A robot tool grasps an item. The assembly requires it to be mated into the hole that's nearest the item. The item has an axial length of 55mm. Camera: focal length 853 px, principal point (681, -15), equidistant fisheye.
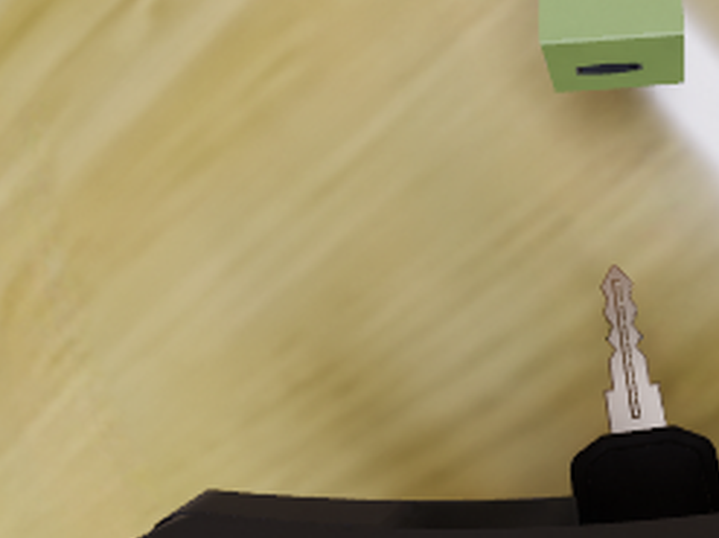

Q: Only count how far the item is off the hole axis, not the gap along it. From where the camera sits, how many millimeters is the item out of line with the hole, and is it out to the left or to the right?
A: 0.8 mm, to the left
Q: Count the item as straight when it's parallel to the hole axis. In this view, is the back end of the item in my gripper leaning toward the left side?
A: No
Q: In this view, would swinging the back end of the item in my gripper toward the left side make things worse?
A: No
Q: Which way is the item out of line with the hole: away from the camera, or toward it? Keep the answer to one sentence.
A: It is out of line away from the camera.
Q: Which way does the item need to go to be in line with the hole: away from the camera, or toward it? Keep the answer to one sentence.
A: It needs to go toward the camera.
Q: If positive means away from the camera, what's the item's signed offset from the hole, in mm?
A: +6.2 mm
